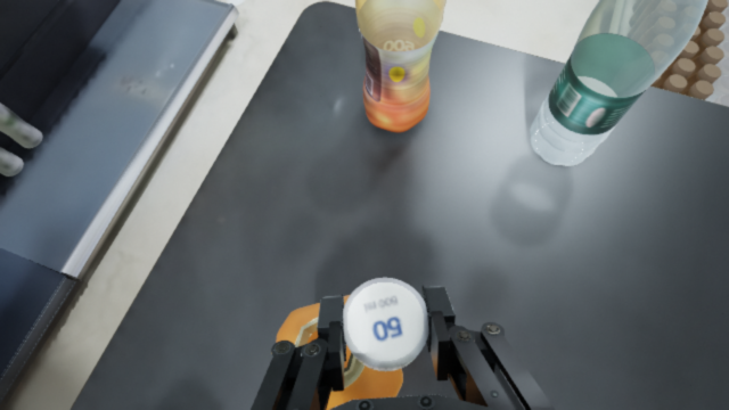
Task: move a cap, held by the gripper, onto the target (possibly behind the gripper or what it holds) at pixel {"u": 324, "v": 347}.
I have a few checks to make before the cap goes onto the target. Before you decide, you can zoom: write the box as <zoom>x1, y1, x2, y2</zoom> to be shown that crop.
<zoom>240, 110, 540, 410</zoom>
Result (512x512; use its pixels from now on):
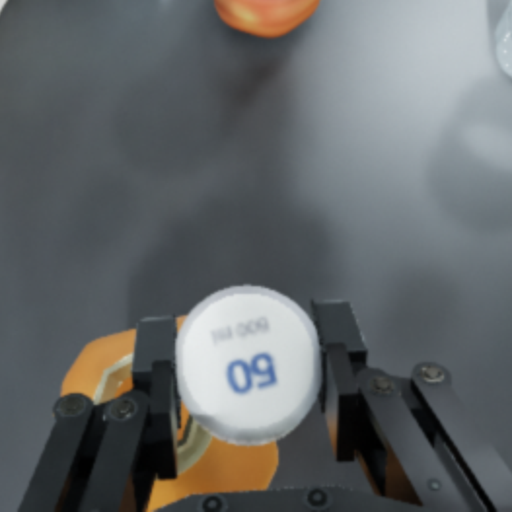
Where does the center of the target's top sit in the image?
x=144, y=405
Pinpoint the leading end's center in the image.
x=247, y=372
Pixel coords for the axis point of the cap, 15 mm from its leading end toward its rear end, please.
x=247, y=362
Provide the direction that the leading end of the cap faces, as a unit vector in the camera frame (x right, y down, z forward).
[0.04, 0.39, 0.92]
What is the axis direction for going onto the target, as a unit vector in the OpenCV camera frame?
[0.04, 0.39, 0.92]
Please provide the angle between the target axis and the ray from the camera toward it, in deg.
9
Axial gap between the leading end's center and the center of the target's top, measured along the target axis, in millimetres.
Can't tell exactly when looking along the axis: roughly 0 to 17 mm. A side view would settle it.
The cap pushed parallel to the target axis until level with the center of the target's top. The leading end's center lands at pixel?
x=247, y=377
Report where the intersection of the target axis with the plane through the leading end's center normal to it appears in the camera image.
x=139, y=402
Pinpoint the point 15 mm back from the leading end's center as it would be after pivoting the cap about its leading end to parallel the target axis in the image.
x=247, y=363
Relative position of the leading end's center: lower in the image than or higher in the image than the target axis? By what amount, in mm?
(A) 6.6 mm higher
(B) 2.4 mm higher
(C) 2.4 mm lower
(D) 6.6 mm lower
A
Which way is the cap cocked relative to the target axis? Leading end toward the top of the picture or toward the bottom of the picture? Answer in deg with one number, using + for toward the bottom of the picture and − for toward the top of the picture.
0
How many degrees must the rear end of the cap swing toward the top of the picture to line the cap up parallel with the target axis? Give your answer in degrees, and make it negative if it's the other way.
0
